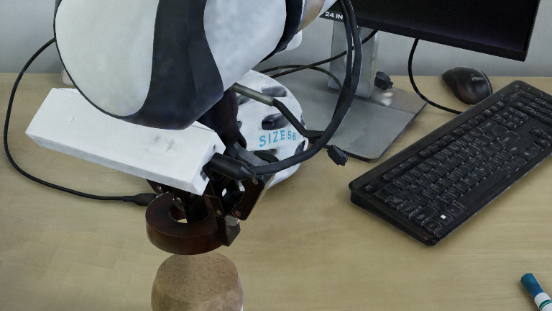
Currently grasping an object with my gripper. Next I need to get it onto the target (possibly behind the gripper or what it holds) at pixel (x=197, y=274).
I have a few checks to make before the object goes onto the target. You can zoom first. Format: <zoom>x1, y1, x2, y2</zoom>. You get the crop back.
<zoom>110, 150, 270, 310</zoom>
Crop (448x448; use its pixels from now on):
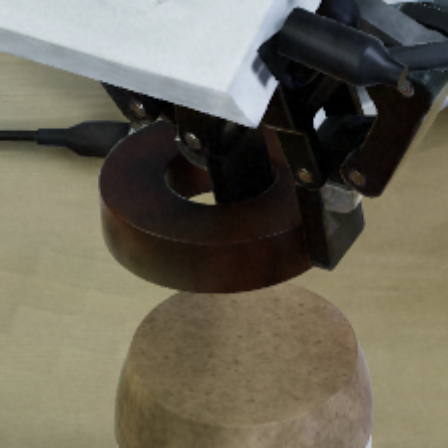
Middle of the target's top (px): (244, 348)
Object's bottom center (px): (223, 222)
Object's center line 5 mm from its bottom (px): (223, 209)
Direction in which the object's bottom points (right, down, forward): [-0.02, 0.87, 0.49]
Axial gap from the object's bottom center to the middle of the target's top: 63 mm
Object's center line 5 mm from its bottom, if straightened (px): (223, 210)
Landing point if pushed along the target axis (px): (224, 374)
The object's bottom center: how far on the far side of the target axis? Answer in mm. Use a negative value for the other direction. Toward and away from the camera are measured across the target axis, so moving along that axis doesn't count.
-12
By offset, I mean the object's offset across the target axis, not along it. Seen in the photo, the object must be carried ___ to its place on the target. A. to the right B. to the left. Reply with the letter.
A
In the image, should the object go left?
No
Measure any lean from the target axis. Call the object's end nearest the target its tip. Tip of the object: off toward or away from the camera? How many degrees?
Toward, 4°
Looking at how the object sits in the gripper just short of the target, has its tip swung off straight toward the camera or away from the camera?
Its tip has swung 4° toward the camera.
